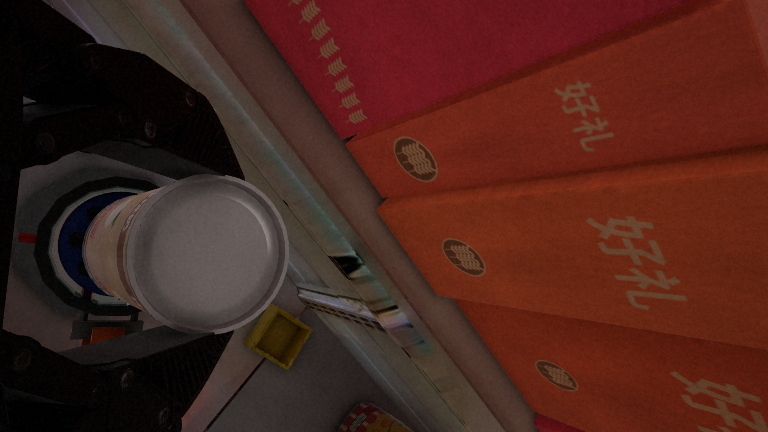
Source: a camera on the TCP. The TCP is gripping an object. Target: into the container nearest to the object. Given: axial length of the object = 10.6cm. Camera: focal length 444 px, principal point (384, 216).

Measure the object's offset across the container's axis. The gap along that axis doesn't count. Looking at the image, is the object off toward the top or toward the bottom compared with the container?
It's off toward the bottom of the image.
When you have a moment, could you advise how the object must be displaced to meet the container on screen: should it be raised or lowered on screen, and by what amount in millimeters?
Raised, 1.4 mm
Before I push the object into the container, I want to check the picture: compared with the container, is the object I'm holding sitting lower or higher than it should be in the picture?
lower
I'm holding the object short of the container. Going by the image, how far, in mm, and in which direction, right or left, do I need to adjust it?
11.9 mm, left
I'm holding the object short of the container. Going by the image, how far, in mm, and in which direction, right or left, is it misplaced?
11.9 mm, right
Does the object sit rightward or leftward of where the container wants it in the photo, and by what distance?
Rightward, 11.9 mm
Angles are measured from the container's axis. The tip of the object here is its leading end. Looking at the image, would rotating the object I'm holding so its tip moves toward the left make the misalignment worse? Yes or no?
Yes
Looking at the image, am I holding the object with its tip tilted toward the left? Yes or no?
Yes
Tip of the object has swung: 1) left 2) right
1
